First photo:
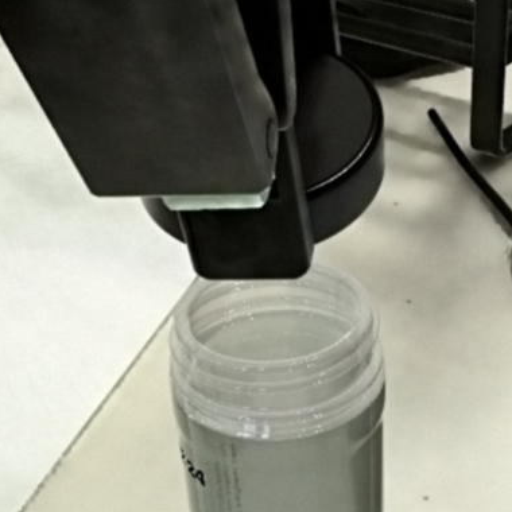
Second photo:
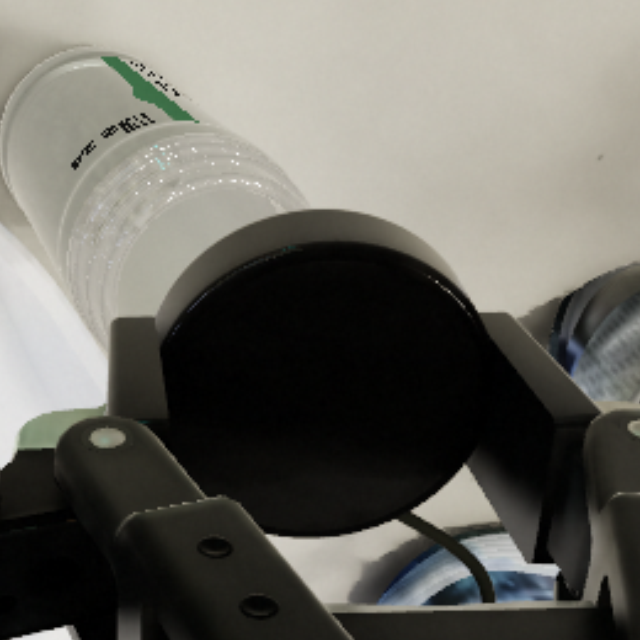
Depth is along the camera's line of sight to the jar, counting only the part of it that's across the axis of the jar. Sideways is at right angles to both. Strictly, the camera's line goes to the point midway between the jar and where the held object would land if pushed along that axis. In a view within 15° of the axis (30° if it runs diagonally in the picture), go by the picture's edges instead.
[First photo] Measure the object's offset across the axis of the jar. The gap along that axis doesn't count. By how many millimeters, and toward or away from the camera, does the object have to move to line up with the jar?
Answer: 4 mm toward the camera.

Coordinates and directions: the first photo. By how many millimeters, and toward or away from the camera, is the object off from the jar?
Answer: 4 mm away from the camera.

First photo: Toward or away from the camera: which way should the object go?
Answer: Toward the camera

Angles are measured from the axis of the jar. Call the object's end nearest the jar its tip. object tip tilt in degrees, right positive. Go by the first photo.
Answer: 1.7

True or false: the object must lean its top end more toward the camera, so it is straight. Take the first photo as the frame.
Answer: False

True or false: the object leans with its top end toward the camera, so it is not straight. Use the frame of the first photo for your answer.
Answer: True
